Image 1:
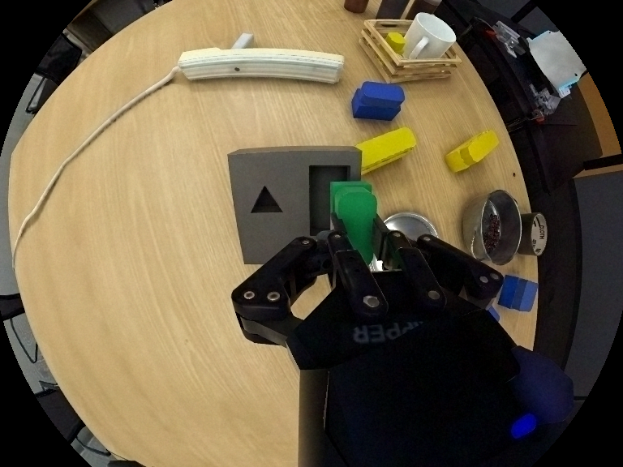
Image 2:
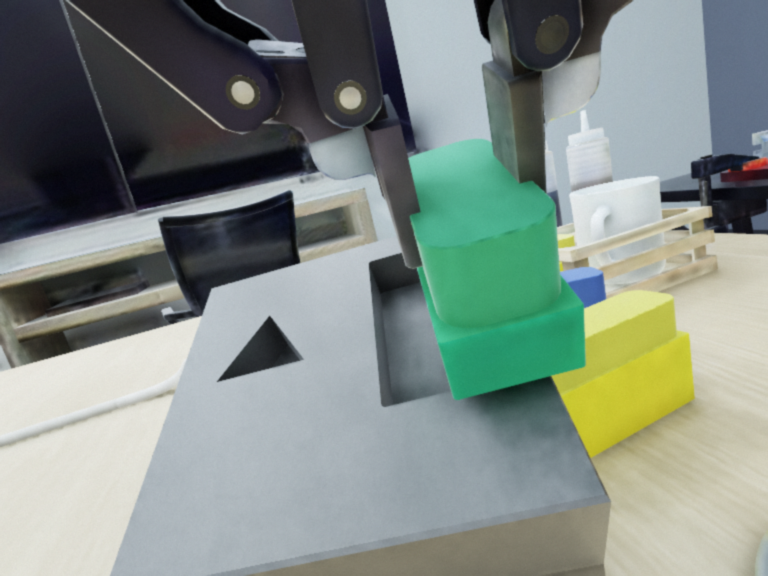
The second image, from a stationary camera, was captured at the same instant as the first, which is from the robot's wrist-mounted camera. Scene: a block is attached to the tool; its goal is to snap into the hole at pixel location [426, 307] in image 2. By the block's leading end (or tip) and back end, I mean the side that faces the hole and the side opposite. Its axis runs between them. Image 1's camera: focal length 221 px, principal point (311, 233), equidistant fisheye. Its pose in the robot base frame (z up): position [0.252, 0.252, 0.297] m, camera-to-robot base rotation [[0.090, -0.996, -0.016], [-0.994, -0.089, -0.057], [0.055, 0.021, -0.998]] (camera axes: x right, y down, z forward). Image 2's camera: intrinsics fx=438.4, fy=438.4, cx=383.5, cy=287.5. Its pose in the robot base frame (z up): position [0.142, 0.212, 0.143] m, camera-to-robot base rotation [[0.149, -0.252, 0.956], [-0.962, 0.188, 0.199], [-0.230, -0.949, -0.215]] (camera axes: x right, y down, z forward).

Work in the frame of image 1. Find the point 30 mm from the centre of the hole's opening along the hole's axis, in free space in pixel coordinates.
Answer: (332, 216)
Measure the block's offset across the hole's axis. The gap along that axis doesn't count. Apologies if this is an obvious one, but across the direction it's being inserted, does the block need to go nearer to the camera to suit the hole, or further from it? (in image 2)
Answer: further
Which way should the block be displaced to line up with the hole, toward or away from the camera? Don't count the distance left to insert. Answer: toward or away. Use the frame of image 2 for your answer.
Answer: away
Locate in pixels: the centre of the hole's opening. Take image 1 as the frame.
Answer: (329, 202)
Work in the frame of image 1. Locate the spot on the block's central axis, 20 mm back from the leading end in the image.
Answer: (352, 224)
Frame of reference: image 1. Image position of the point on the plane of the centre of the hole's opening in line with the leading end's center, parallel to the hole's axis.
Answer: (347, 214)
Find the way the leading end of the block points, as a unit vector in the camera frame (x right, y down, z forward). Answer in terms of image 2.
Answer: [0.27, 0.79, 0.54]
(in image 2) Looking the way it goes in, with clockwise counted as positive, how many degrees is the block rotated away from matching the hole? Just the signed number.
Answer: -2
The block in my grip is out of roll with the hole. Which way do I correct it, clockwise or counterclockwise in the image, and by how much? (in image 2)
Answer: Clockwise, by 2°.
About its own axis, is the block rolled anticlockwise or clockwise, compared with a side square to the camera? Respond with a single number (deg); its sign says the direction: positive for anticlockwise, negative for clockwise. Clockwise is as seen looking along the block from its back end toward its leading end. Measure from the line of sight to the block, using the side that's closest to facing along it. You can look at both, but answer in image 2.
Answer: 9
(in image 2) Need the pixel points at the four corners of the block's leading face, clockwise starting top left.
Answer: (416, 265), (503, 241), (588, 366), (454, 401)
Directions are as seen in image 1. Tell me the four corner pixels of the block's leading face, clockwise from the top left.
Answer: (330, 181), (366, 181), (363, 247), (330, 249)
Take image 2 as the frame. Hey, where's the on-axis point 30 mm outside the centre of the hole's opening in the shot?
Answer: (403, 232)
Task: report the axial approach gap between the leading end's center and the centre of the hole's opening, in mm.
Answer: 5.6 mm
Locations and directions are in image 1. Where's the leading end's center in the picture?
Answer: (348, 216)
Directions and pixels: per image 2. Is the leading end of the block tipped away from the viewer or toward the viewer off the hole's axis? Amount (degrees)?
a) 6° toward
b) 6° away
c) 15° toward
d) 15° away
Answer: a
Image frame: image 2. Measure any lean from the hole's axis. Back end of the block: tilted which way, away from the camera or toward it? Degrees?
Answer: Away from the camera, 6°
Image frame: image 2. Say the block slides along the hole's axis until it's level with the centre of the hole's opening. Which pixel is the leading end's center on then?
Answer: (485, 318)
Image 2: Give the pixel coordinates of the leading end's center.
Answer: (483, 305)
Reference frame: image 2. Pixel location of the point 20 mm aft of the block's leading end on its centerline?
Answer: (472, 247)
